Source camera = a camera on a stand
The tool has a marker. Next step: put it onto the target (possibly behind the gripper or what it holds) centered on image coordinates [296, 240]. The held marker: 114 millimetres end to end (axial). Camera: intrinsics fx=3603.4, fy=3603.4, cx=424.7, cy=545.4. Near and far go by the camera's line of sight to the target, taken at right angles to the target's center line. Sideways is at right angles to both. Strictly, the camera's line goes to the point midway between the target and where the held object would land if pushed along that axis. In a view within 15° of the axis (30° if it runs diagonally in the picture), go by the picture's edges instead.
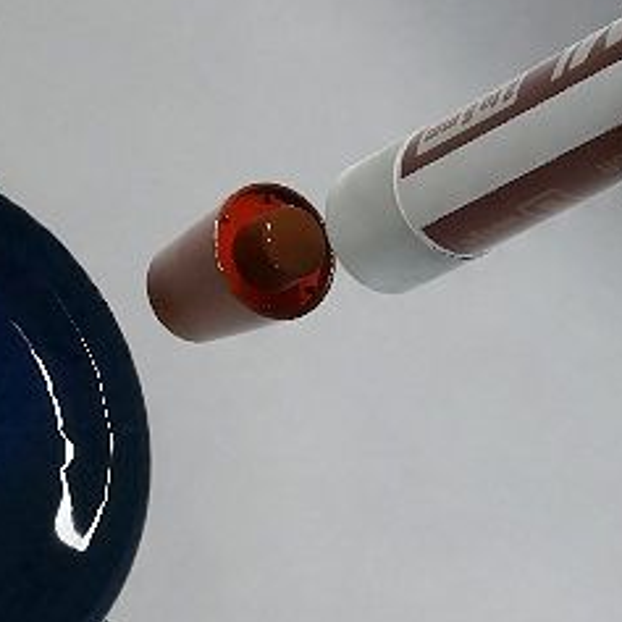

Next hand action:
Swing the marker's back end 3 degrees towards the camera, pivoting on its leading end. Shift the marker 3.5 mm up in the image and 1.1 mm towards the camera. Then slide it straight on.
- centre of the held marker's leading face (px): [380, 229]
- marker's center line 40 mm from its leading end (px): [568, 130]
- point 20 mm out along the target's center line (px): [376, 201]
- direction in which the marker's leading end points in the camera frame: [-0.57, 0.23, 0.79]
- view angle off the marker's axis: 40 degrees
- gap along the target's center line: 16.7 mm
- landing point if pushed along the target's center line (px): [313, 261]
